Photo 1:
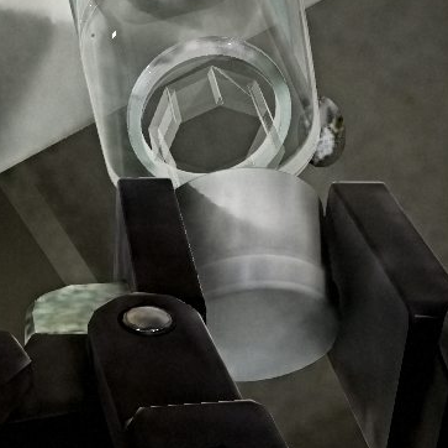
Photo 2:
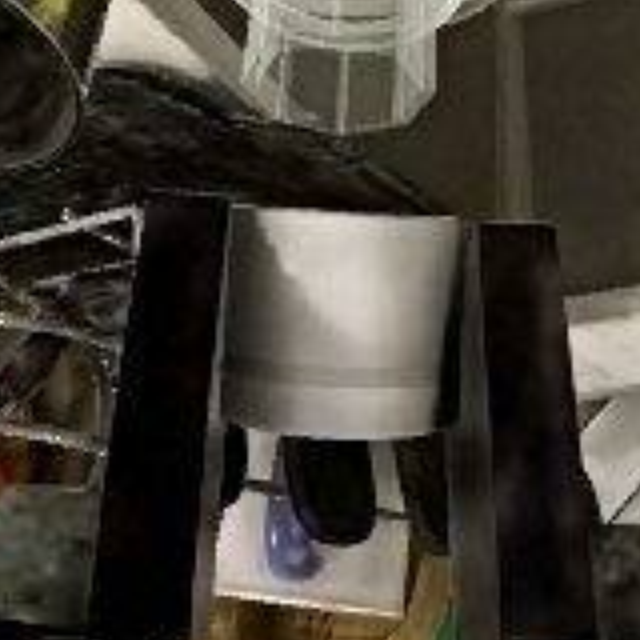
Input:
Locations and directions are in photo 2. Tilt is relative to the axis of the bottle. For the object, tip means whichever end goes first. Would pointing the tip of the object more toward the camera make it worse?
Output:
Yes
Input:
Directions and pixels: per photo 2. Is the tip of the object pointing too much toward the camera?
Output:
Yes
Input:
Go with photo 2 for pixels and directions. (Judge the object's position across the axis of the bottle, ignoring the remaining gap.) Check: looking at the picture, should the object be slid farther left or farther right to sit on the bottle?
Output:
Farther left
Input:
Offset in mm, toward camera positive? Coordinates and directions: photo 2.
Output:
-4.6 mm
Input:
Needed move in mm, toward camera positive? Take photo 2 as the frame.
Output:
4.6 mm
